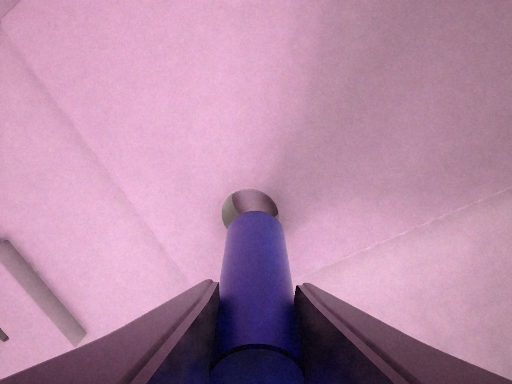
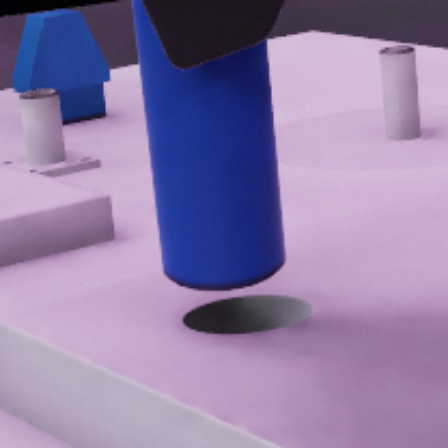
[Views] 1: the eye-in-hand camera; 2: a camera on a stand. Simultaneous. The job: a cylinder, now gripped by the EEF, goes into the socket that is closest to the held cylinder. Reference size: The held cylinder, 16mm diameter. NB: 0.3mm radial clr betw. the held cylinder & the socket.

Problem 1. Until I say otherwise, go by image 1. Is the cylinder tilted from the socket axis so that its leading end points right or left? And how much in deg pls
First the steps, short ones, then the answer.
Leading end at (255, 236)
30 mm back along its center line: (256, 306)
If it were straight, that would be at (231, 305)
The difference has a component of 23.8 px right
At about 4.97 px/mm, that's 23.8 / 4.97 = 4.8 mm
Its back end leans asin(4.8 / 30) = 9° that way, so its leading end points left
So: 9° left
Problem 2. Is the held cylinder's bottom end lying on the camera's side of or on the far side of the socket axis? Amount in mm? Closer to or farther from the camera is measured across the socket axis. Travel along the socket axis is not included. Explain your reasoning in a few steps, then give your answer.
Image 1: leading end at (255, 236), socket at (249, 216)
Image 2: leading end at (224, 265), socket at (248, 312)
Let g be the gap along the axis, d the offset away from image 1's camera, and s the offset to the right in image 1
s ≈ 3.5 mm
In image 1 it looks 4.4 mm out along the axis: 0.45 g + 0.89 d - 0.03 s = 4.4
In image 2 it looks 6.3 mm out along the axis: 0.96 g + 0.1 d - 0.27 s = 6.3
Solving: g = 7.4 mm, d = 1.3 mm
So: 1.3 mm to the far side
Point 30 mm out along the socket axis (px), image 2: (226, 87)
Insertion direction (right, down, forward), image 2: [0.09, 0.97, 0.24]
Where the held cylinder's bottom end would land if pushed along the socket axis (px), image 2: (230, 320)
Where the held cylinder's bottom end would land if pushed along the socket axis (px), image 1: (259, 224)
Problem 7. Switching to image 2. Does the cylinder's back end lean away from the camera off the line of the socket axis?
No
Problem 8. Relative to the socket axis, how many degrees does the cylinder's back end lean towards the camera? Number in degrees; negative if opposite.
10
